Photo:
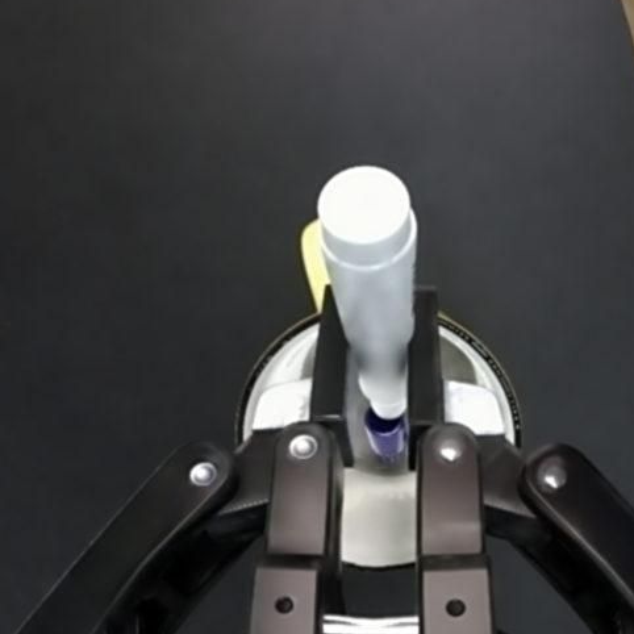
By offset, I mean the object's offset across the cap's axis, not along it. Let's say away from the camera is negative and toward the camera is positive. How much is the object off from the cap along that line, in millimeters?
+10.2 mm

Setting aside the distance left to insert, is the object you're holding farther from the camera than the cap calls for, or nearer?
Nearer

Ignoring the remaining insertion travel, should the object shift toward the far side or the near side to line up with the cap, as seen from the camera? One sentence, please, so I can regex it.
It should shift toward the far side.

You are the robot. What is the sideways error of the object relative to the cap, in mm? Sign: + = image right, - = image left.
+2.9 mm

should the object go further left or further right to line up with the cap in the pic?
further left

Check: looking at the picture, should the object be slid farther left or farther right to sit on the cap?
Farther left

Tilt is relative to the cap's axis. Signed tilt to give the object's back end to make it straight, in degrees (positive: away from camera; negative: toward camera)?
+11°

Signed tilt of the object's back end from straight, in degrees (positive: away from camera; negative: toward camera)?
-11°
